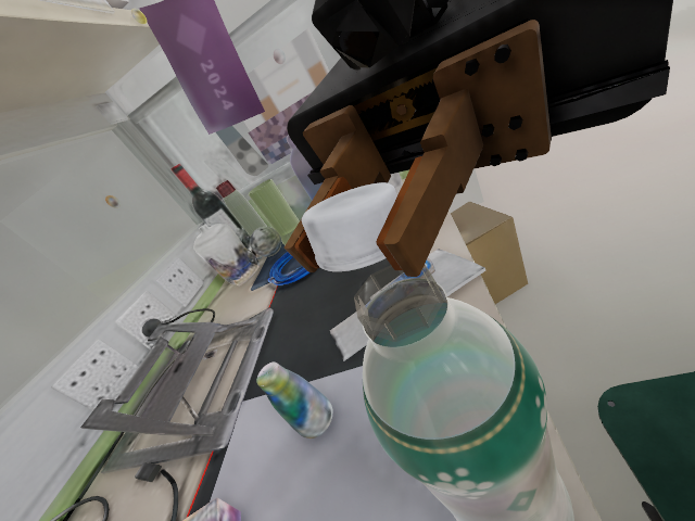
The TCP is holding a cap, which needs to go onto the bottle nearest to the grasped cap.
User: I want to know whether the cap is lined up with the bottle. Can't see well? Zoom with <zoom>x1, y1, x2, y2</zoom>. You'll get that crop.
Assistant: <zoom>250, 130, 470, 350</zoom>
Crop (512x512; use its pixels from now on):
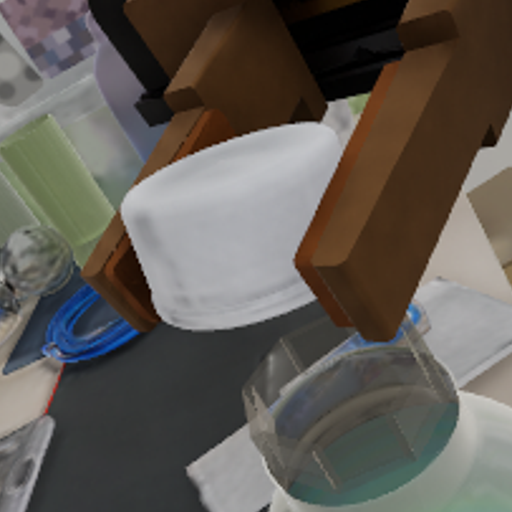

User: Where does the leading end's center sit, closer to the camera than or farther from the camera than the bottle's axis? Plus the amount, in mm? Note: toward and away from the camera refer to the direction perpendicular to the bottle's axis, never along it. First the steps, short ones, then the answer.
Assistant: Leading end at (261, 272), bottle at (330, 372)
Gap along the axis ≈ 8.6 mm
Pushed straight on, it lands at (288, 318)
Its miss has a component of 66.8 px farther from the camera
Scale that way ≈ 4.37 px/mm
Offset = 66.8 / 4.37 = 15.3 mm
Answer: 15.3 mm farther

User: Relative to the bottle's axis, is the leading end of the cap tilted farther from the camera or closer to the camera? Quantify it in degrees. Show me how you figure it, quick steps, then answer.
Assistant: Leading end at (261, 272)
10 mm back along its center line: (238, 205)
If it were straight, that would be at (227, 213)
The difference has a component of 3.2 px farther from the camera
At about 2.91 px/mm, that's 3.2 / 2.91 = 1.1 mm
Its tail end leans asin(1.1 / 10) = 6° that way, so its leading end points closer to the camera
Answer: 6 deg closer

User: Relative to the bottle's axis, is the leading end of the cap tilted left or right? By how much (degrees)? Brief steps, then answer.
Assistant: Leading end at (261, 272)
10 mm back along its center line: (238, 205)
If it were straight, that would be at (227, 213)
The difference has a component of 13.0 px right
At about 7.69 px/mm, that's 13.0 / 7.69 = 1.7 mm
Its tail end leans asin(1.7 / 10) = 10° that way, so its leading end points left
Answer: 10 deg left

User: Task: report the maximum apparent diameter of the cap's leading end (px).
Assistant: 225

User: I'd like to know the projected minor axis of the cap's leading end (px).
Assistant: 83

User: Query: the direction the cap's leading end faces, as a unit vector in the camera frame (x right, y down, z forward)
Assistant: [0.33, 0.86, 0.39]

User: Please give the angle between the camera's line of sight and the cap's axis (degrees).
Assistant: 69

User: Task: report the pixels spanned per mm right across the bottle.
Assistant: 8.2

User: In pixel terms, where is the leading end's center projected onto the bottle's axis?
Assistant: (301, 320)

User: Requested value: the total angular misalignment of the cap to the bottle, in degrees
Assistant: 12
